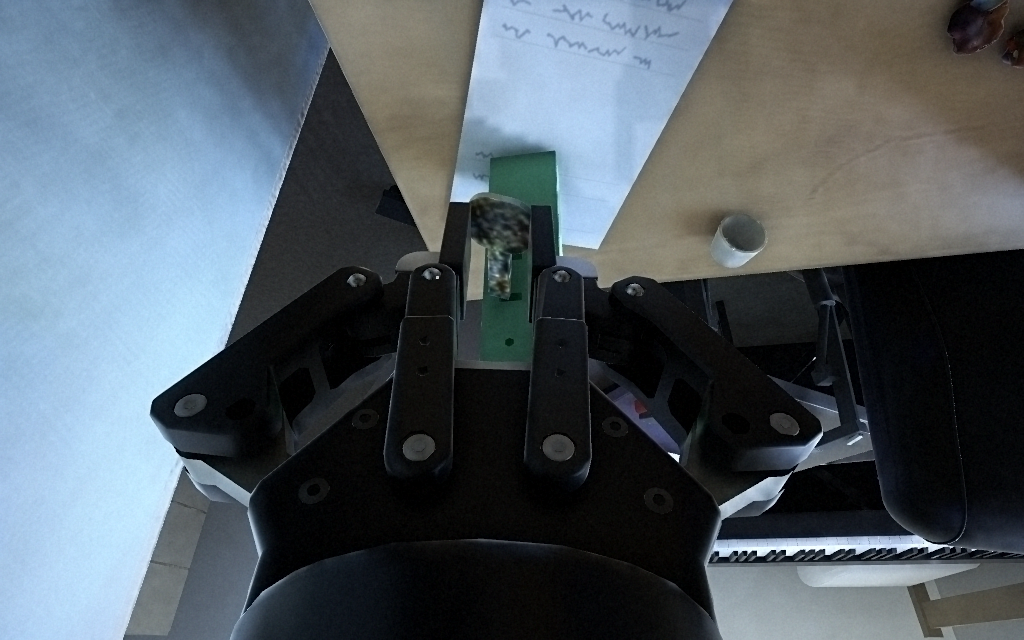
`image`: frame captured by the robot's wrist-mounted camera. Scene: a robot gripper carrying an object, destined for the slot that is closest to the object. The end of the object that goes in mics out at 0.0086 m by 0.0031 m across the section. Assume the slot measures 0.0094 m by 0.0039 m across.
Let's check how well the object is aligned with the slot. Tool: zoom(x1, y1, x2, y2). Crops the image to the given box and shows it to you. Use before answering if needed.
zoom(450, 230, 550, 330)
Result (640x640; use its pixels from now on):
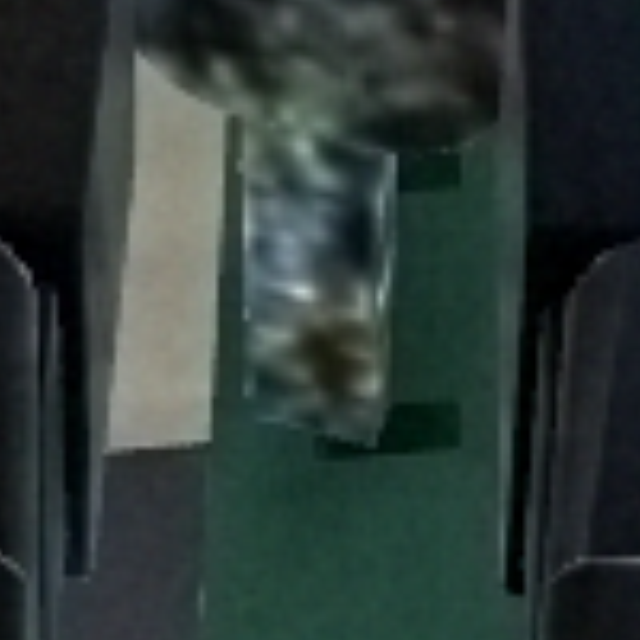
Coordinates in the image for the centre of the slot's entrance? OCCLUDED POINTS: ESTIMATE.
(385, 430)
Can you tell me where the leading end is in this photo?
(317, 413)
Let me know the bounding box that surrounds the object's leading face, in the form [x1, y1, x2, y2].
[246, 378, 388, 448]
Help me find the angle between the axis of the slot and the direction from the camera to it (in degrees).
36°
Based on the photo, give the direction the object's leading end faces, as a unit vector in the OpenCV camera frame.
[-0.03, 0.54, 0.84]
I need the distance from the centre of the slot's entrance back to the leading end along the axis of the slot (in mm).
2.7 mm
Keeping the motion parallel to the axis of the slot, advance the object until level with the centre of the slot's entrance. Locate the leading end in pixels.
(324, 437)
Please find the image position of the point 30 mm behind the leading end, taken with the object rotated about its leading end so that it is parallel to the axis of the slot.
(220, 107)
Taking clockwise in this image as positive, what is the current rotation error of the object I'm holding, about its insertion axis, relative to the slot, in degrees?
+15°
